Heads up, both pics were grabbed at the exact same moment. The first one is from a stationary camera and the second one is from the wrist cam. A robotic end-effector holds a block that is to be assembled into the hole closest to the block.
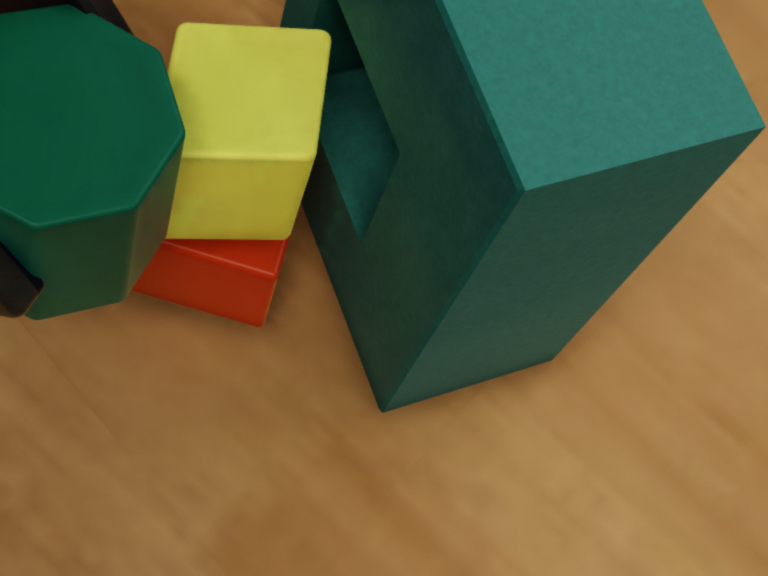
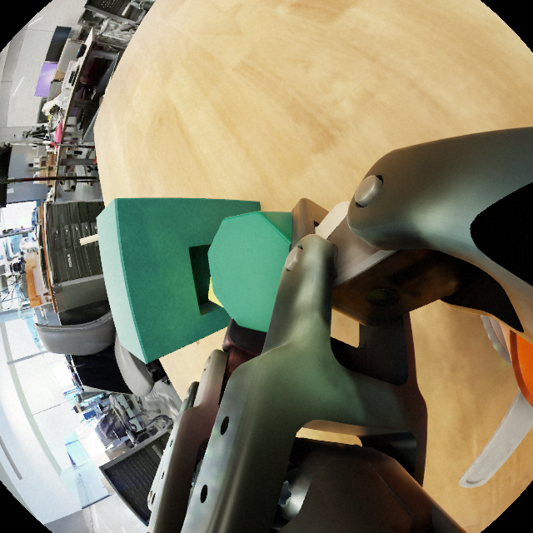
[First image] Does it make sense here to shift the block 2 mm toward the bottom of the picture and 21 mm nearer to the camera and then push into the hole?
No. That move goes the wrong way. Swing the block's tail end 3° toward the bottom of the picture, pivoting on its leading end. Move the block 2 mm toward the bottom of the picture and 21 mm further from the camera. Then guide it straight in.
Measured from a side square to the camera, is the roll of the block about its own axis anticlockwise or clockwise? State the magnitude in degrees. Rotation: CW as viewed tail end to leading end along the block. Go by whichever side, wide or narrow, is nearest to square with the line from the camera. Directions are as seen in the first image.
27° anticlockwise
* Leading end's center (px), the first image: (164, 147)
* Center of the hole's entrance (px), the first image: (344, 115)
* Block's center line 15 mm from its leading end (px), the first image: (76, 164)
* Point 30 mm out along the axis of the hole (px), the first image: (194, 150)
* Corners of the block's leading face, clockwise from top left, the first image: (158, 40), (189, 140), (170, 243), (143, 153)
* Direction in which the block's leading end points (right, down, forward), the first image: [0.92, -0.21, 0.32]
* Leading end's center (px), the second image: (244, 264)
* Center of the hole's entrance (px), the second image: (220, 275)
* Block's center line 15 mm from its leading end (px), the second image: (273, 264)
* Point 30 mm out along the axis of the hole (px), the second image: (259, 274)
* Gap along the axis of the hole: 39 mm
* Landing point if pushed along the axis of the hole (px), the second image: (191, 268)
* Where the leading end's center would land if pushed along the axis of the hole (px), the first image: (377, 98)
